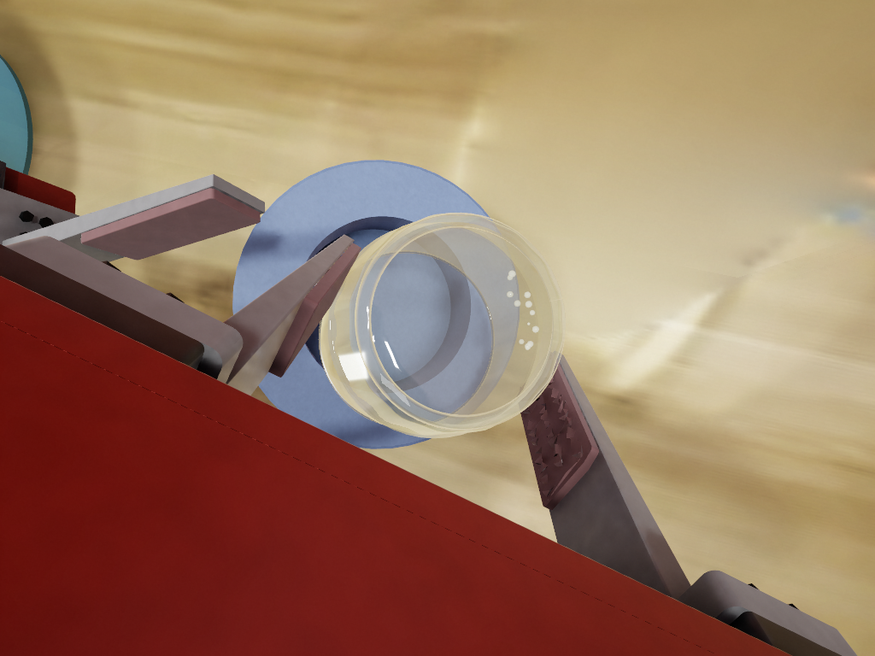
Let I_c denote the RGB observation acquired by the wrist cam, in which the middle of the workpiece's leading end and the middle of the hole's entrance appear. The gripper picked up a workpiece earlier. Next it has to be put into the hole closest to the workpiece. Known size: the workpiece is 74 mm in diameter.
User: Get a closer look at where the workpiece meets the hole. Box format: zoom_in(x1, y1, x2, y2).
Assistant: zoom_in(100, 100, 570, 570)
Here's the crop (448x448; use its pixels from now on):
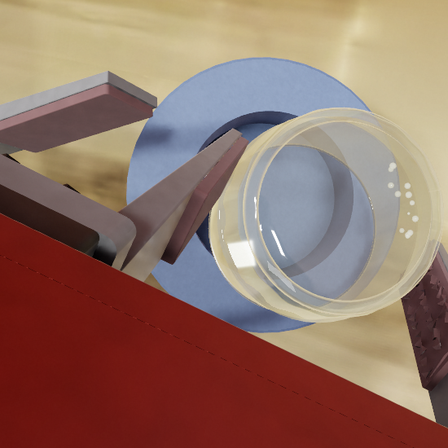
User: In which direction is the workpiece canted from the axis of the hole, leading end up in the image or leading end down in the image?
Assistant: down
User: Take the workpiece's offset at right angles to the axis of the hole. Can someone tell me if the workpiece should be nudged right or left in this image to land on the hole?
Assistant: It should be nudged left.
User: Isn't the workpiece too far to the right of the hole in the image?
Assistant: Yes
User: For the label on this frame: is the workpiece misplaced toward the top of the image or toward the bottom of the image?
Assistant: Bottom
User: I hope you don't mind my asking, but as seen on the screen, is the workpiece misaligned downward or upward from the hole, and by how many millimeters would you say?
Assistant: Downward, 14.1 mm
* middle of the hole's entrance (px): x=273, y=195
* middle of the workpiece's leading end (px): x=295, y=227
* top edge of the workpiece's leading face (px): x=294, y=143
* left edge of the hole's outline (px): x=186, y=194
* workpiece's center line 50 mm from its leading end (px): x=321, y=218
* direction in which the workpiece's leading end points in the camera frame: [-0.23, 0.08, 0.97]
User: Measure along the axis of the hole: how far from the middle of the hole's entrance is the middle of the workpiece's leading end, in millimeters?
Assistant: Hard to tell from nearly end-on: about 0 to 17 mm. A side view would help.
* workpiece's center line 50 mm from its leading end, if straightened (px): x=326, y=231
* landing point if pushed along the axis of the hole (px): x=290, y=226
